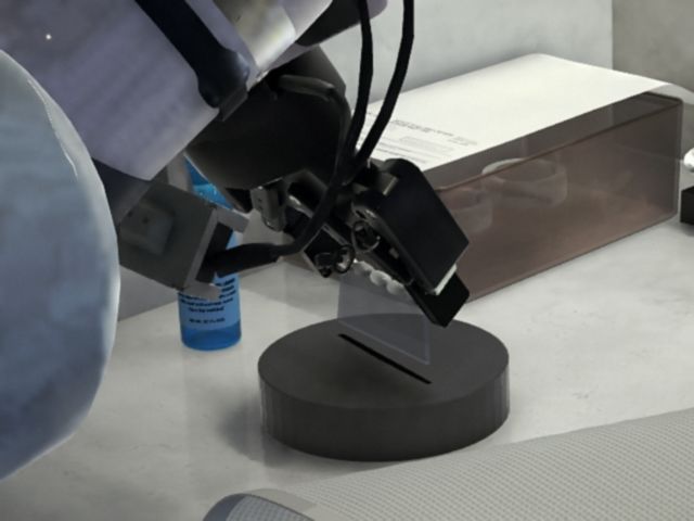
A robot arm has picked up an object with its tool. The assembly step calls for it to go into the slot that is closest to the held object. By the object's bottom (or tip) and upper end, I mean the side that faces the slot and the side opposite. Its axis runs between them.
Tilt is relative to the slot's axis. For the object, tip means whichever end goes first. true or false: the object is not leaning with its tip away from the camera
true
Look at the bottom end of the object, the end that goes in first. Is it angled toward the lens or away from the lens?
toward
